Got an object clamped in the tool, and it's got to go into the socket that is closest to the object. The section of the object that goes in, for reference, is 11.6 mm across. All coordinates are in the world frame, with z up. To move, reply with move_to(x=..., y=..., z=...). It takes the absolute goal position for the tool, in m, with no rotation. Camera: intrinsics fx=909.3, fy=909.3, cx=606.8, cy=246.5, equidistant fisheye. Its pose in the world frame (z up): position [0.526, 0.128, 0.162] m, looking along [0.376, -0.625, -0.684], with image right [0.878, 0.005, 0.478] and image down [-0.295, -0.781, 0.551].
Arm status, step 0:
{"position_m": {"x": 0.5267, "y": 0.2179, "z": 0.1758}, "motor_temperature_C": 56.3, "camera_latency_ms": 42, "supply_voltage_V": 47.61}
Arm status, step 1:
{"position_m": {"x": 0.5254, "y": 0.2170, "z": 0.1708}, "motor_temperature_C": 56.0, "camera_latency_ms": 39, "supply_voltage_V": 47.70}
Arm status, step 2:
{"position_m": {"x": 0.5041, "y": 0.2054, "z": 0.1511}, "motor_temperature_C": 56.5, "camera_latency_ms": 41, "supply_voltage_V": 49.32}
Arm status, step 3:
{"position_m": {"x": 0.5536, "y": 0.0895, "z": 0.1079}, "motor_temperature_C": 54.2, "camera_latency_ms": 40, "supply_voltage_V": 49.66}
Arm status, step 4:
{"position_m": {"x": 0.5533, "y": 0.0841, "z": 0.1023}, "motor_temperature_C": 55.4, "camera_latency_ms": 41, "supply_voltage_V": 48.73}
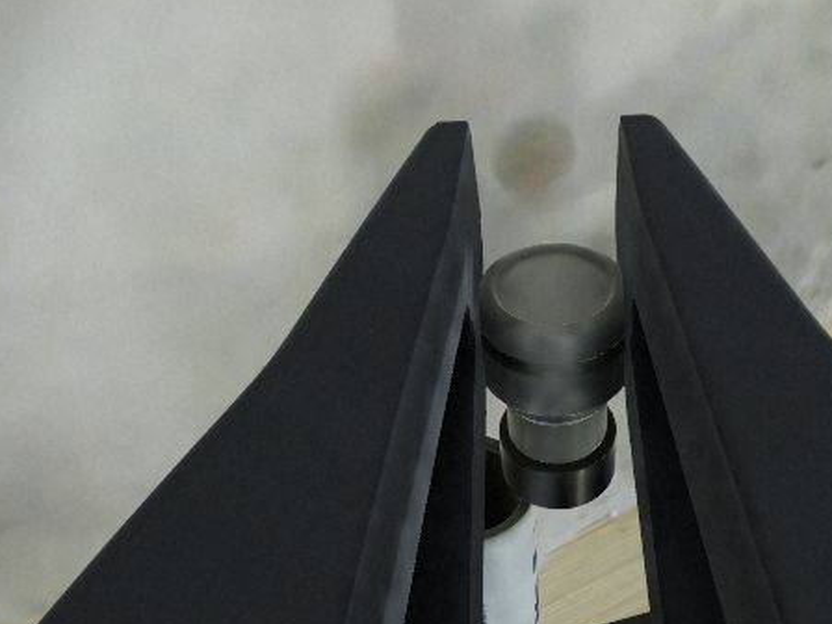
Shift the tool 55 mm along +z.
move_to(x=0.5533, y=0.0841, z=0.1573)

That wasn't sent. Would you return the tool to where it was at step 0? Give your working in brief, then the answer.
Now at {"x": 0.5533, "y": 0.0841, "z": 0.1023}
Move by {"x": -0.0266, "y": 0.1338, "z": 0.0735}
x: 0.5533 - 0.0266 = 0.5267
y: 0.0841 + 0.1338 = 0.2179
z: 0.1023 + 0.0735 = 0.1758
So: move_to(x=0.5267, y=0.2179, z=0.1758)
